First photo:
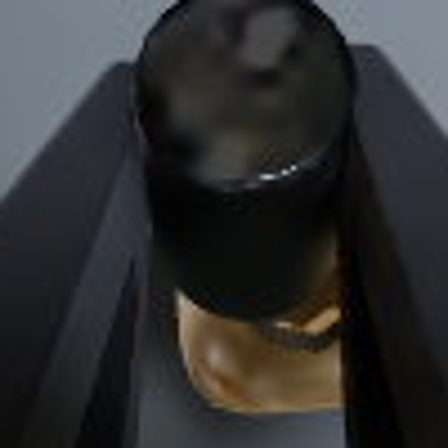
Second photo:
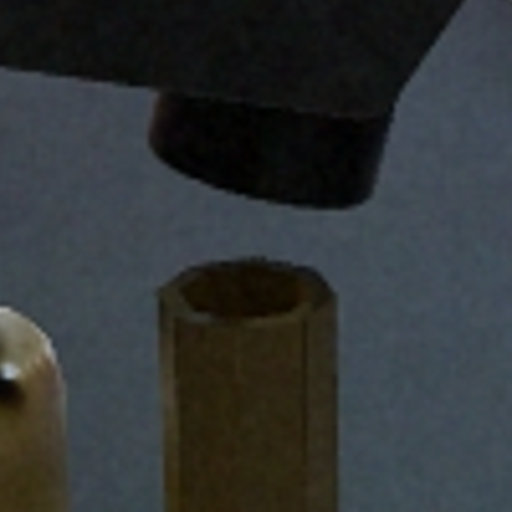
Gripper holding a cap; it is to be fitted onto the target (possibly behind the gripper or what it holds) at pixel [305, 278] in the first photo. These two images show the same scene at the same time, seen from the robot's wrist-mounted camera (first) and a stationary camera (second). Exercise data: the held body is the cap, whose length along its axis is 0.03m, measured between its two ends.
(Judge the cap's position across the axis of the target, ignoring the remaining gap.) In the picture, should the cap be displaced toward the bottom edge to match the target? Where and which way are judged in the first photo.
Yes

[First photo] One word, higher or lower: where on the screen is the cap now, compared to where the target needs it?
higher

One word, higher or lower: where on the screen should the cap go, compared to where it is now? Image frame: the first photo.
lower

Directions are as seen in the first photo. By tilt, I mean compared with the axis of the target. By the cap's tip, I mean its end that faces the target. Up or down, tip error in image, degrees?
Down 17°

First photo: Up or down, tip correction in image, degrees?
Up 17°

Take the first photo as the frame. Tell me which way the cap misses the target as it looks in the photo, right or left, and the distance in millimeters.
Left, 5.2 millimeters

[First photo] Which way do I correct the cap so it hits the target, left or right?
right

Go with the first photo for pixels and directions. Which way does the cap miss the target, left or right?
left
